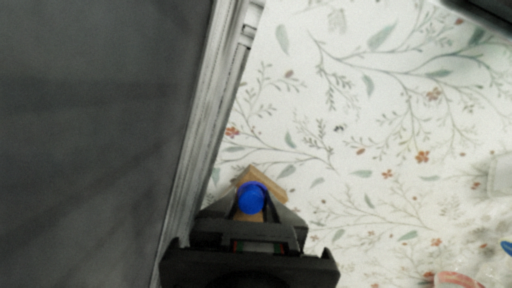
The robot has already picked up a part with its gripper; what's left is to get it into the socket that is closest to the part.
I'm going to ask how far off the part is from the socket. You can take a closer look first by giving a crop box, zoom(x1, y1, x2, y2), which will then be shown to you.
zoom(210, 140, 310, 240)
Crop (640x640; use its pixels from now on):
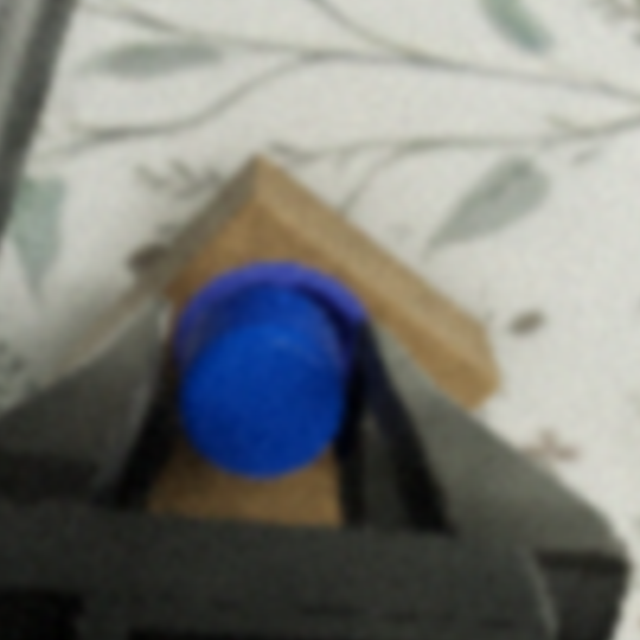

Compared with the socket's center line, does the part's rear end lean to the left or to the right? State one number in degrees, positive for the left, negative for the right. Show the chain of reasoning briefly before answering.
Leading end at [261, 356]
10 mm back along its center line: [261, 385]
If it were straight, that would be at [260, 391]
The difference has a component of 1.0 px to the right
At about 5.46 px/mm, that's 1.0 / 5.46 = 0.2 mm
Its rear end leans asin(0.2 / 10) = 1° that way, so its leading end points to the left
So: -1

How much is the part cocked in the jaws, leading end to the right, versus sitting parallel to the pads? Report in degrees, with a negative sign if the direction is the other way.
1

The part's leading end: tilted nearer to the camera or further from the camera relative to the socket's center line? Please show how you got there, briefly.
If it were straight, the part would be seen about 37° from end-on
It's seen about 30° from end-on
Its rear end leans 37 - 30 = 7° nearer to the camera, so its leading end points further from the camera
So: further

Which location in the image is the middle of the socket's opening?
[274, 350]

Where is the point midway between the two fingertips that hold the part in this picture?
[263, 348]

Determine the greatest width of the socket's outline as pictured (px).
163 px

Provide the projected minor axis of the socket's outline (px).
138 px

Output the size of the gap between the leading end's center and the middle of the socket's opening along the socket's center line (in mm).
2.7 mm

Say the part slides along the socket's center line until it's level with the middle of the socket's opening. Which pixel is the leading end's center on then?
[262, 348]

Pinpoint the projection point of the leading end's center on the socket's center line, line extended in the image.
[274, 359]
